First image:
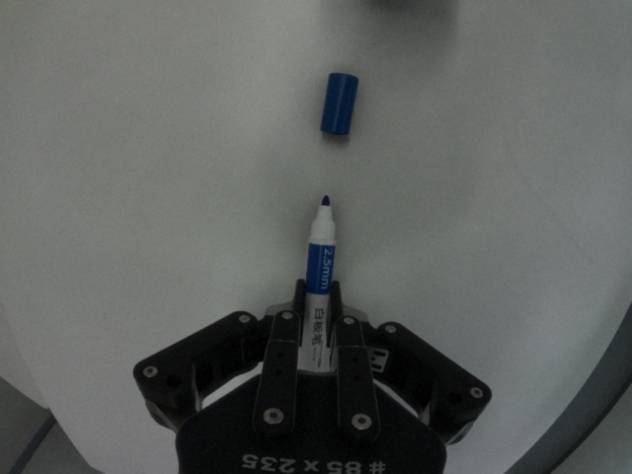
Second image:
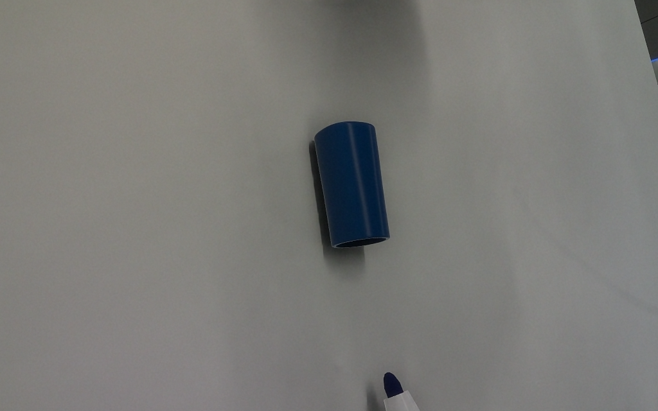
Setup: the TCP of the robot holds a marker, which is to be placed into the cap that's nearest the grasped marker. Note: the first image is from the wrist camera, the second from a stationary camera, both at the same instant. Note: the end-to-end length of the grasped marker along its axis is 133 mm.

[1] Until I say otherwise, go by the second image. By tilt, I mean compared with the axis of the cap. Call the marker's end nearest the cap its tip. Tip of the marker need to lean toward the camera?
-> Yes

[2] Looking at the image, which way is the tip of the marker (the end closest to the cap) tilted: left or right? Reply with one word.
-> left

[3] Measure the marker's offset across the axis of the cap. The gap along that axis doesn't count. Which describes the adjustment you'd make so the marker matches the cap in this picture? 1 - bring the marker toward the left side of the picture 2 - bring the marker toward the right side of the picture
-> 1

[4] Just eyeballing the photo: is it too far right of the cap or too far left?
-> It's too far right.
